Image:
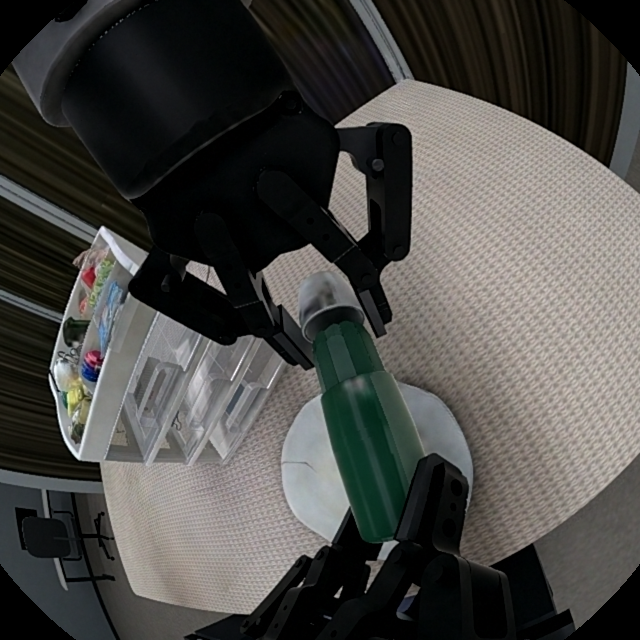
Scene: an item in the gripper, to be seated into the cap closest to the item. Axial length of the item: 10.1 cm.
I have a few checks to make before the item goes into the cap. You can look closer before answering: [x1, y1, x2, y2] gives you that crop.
[180, 190, 550, 560]
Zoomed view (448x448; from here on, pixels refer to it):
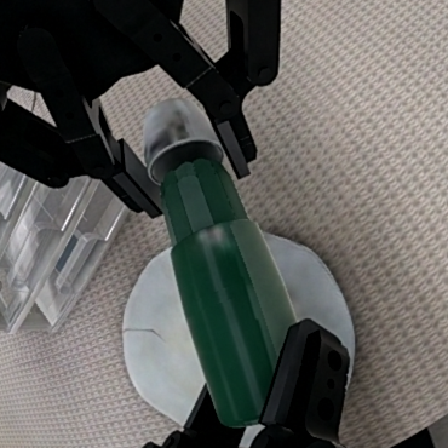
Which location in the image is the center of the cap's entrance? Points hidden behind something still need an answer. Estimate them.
[187, 165]
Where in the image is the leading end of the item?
[192, 178]
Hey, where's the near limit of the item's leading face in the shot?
[186, 160]
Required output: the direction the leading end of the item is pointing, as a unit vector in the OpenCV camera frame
[-0.25, -0.77, 0.58]
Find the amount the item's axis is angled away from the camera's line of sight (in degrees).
59.0 degrees
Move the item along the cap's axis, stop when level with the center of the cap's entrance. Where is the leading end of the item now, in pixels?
[185, 156]
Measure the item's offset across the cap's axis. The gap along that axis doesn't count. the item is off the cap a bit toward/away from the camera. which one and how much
toward, 7.6 mm
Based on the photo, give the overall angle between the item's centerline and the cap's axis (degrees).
0.7 degrees
